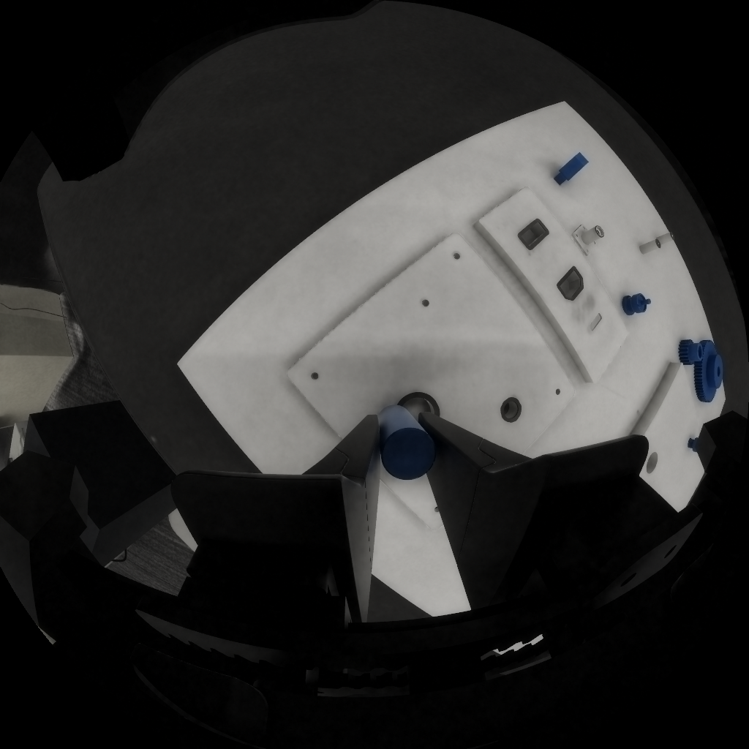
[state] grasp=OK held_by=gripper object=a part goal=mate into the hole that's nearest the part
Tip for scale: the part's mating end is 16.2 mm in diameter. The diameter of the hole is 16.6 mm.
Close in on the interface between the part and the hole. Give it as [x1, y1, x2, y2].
[310, 360, 460, 510]
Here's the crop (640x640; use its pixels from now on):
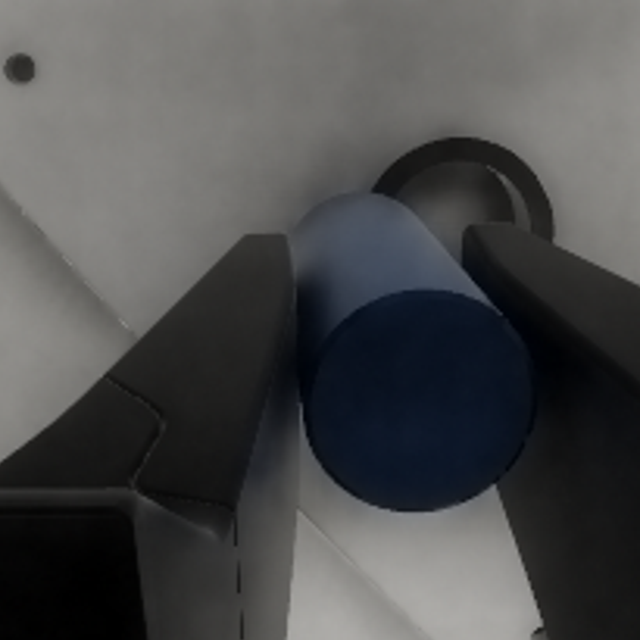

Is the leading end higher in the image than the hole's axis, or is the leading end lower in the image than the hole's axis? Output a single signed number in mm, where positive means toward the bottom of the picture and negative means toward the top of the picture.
2.6
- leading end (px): [358, 265]
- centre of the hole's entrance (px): [458, 237]
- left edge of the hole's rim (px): [381, 238]
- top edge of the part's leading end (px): [359, 190]

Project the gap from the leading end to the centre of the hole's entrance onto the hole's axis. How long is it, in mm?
Can't tell exactly when looking along the axis: roughly 0 to 6 mm. A side view would help.
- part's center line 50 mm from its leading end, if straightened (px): [443, 403]
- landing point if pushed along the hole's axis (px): [357, 262]
